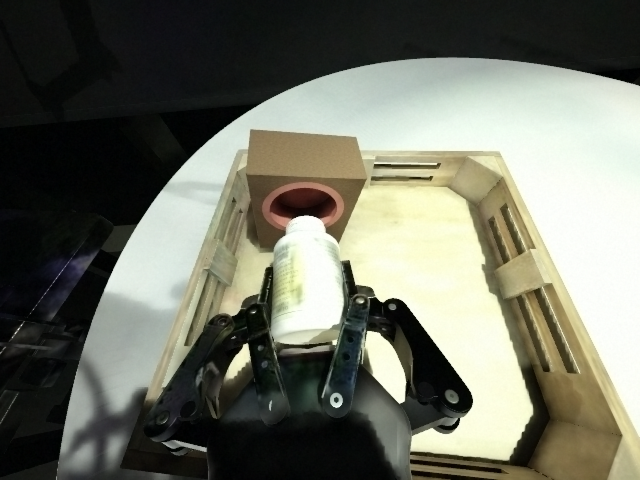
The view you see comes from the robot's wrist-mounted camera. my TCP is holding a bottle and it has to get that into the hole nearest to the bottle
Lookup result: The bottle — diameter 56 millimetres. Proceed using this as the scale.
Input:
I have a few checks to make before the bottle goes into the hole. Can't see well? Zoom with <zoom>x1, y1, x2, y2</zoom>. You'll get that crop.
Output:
<zoom>180, 140, 430, 390</zoom>
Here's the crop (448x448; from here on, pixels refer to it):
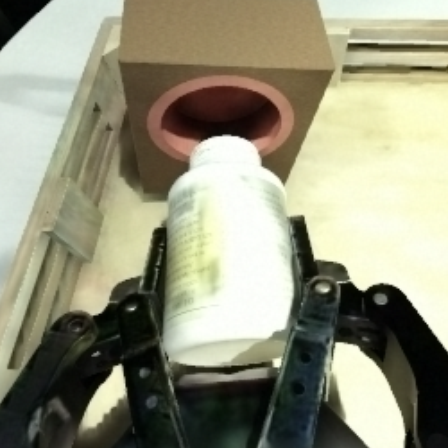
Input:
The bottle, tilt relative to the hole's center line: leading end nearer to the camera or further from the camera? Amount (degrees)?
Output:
Further, 5°
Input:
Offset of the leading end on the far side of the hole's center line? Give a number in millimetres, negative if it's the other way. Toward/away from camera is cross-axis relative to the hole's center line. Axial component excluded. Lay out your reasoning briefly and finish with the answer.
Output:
Leading end at (224, 157), hole at (221, 128)
Gap along the axis ≈ 2.5 mm
Pushed straight in, it lands at (224, 153)
Its miss has a component of 25.4 px further from the camera
Scale that way ≈ 1.18 px/mm
Offset = 25.4 / 1.18 = 21.5 mm
=> 21.5
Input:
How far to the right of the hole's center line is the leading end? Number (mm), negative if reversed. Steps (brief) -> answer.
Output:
Leading end at (224, 157), hole at (221, 128)
Gap along the axis ≈ 2.5 mm
Pushed straight in, it lands at (224, 153)
Its miss has a component of 1.0 px to the right
Scale that way ≈ 2.02 px/mm
Offset = 1.0 / 2.02 = 0.5 mm
=> 0.5
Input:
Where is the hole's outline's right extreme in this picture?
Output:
(281, 124)
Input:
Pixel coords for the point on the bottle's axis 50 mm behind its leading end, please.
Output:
(229, 245)
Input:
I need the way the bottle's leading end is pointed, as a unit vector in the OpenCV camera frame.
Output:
[-0.08, -0.82, 0.57]
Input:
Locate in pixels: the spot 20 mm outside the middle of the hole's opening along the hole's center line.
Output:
(224, 163)
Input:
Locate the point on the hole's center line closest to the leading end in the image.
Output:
(222, 132)
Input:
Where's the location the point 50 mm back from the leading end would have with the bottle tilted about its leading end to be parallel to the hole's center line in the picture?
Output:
(231, 249)
